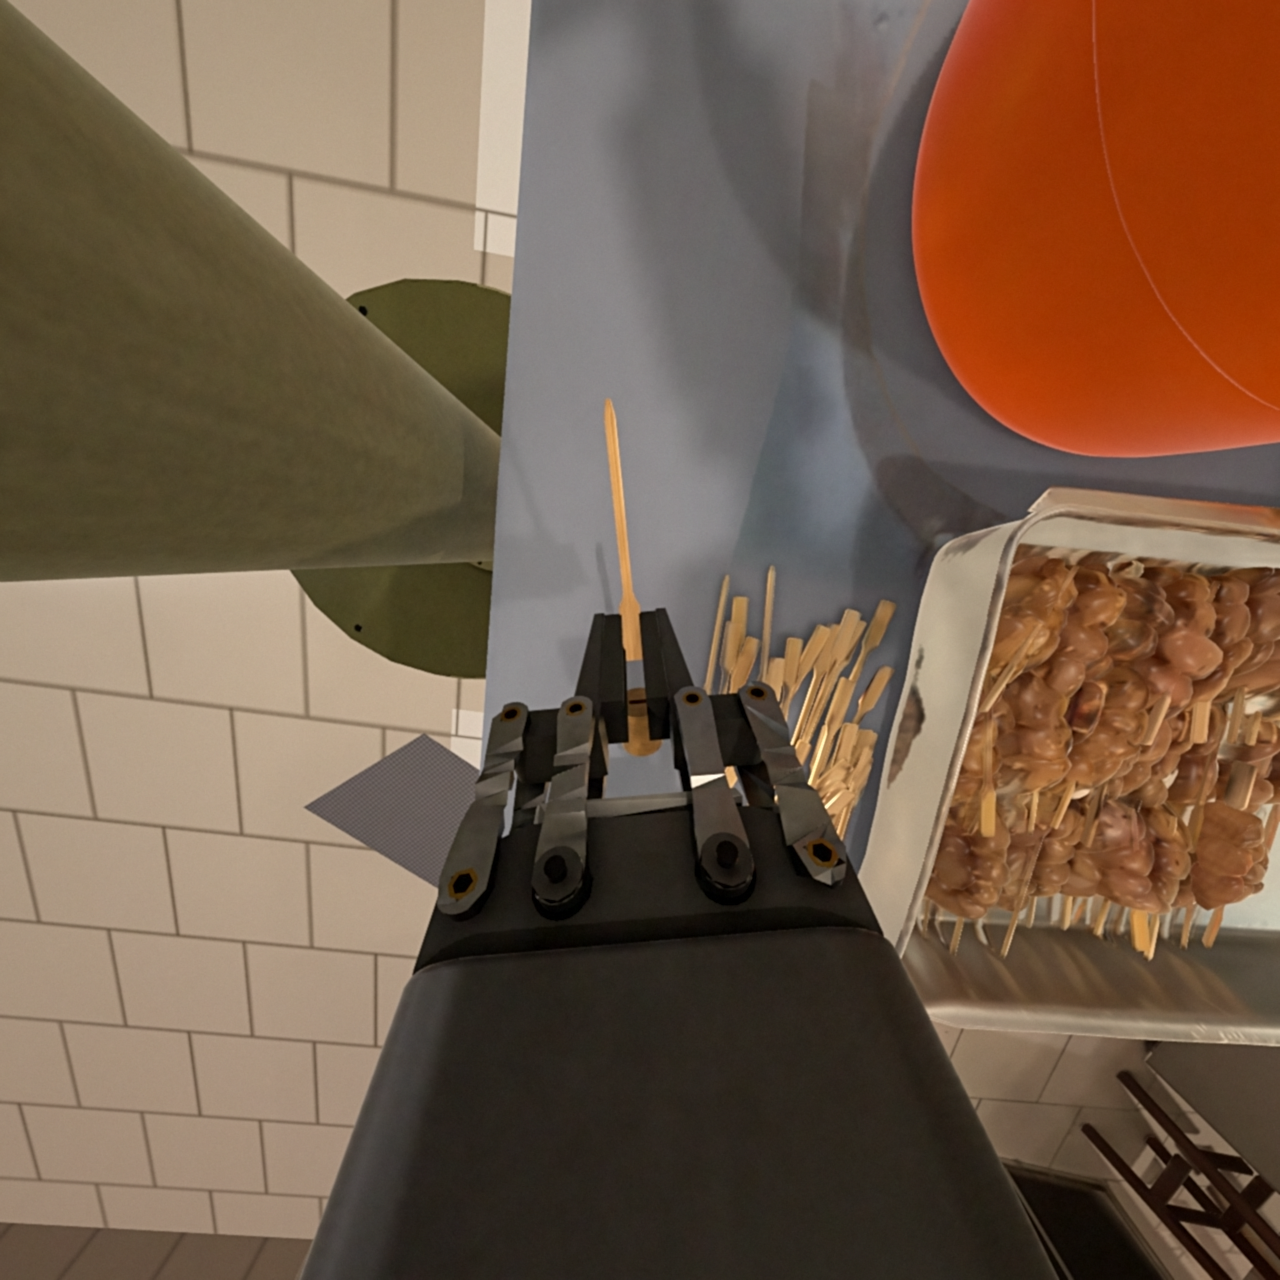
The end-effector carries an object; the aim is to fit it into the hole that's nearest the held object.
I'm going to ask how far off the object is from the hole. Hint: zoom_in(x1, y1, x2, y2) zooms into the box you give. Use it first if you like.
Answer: zoom_in(560, 600, 710, 750)
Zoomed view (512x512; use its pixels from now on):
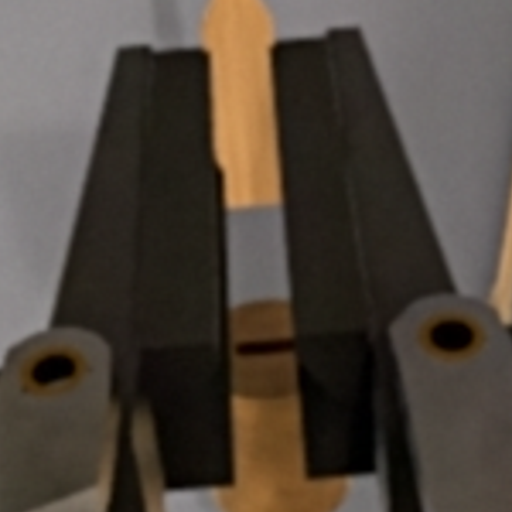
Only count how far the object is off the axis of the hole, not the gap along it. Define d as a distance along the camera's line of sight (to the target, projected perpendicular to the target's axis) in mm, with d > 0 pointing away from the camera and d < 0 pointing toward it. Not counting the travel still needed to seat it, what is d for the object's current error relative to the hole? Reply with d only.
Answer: 1.9
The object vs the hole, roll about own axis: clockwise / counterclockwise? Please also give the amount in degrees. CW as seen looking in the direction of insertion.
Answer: 1° clockwise
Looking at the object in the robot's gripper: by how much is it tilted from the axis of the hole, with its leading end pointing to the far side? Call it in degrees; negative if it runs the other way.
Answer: 0
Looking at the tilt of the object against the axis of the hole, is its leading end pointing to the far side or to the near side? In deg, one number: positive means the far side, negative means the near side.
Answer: 0
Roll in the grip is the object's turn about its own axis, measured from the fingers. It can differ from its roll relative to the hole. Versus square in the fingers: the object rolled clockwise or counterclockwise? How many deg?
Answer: 1° clockwise
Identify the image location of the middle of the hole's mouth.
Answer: (268, 347)
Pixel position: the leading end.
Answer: (255, 200)
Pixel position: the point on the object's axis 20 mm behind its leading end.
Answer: (242, 77)
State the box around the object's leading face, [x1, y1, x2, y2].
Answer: [222, 193, 287, 208]
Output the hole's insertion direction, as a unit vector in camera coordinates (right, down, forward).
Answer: [0.07, 0.83, 0.55]
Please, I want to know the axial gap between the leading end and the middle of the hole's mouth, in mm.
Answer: 25.5
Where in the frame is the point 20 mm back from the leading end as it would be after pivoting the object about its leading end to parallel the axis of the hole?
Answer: (243, 77)
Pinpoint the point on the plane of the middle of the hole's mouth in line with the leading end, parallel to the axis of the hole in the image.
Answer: (268, 338)
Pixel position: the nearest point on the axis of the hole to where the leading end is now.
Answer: (255, 208)
